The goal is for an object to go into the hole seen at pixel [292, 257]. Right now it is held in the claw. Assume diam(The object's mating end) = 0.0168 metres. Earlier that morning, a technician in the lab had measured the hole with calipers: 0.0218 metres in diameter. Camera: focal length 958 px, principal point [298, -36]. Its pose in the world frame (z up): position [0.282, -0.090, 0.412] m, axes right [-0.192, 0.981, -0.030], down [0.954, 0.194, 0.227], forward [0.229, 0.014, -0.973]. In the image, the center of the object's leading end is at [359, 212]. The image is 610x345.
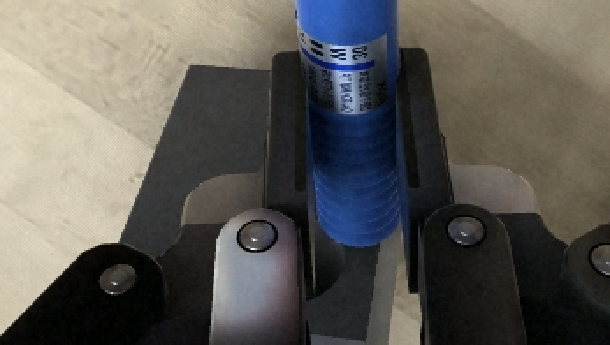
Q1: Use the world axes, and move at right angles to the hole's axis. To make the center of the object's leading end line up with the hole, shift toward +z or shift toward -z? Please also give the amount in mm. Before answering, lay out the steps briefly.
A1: Move to the right ≈ -14.4 mm, along [-0.27, 0.96, -0.05]
Move further from the camera ≈ 2.4 mm, along [-0.38, -0.15, -0.91]
z: -14.4 × -0.05 + 2.4 × -0.91 = -1.5 mm
Answer: -z, 1.5 mm
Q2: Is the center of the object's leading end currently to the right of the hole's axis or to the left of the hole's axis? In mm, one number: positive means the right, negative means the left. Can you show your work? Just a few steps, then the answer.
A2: Leading end at [359, 212], hole at [292, 257]
Gap along the axis ≈ 15.9 mm
Pushed straight in, it lands at [361, 261]
Its miss has a component of 68.9 px to the right
Scale that way ≈ 4.79 px/mm
Offset = 68.9 / 4.79 = 14.4 mm
Answer: 14.4
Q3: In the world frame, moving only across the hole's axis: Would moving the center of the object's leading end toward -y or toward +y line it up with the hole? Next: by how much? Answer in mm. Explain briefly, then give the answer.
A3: Move to the right ≈ -14.4 mm, along [-0.27, 0.96, -0.05]
Move further from the camera ≈ 2.4 mm, along [-0.38, -0.15, -0.91]
y: -14.4 × 0.96 + 2.4 × -0.15 = -14.2 mm
Answer: -y, 14.2 mm
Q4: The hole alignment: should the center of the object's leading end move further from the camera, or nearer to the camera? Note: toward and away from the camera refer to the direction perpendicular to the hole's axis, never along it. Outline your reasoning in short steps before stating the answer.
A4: Leading end at [359, 212], hole at [292, 257]
Gap along the axis ≈ 15.9 mm
Pushed straight in, it lands at [361, 261]
Its miss has a component of 9.6 px nearer to the camera
Scale that way ≈ 4.06 px/mm
Offset = 9.6 / 4.06 = 2.4 mm
Answer: further
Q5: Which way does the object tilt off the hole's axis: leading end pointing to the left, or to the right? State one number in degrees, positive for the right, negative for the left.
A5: 1
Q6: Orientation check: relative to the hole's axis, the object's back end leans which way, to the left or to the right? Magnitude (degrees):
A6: left, 1°
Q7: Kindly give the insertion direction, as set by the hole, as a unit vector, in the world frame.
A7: [0.89, 0.23, -0.40]
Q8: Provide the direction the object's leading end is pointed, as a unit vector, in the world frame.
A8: [0.87, 0.24, -0.43]
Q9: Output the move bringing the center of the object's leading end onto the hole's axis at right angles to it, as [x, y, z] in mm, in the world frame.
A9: [3.0, -14.2, -1.5]
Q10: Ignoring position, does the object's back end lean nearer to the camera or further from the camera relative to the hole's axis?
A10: nearer
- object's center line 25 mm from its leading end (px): [354, 126]
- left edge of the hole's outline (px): [240, 261]
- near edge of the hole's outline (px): [294, 303]
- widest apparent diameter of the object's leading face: 84 px
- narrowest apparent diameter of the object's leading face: 69 px
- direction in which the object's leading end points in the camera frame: [0.08, 0.78, 0.62]
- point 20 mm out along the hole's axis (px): [285, 195]
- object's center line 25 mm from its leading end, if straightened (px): [355, 123]
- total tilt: 2°
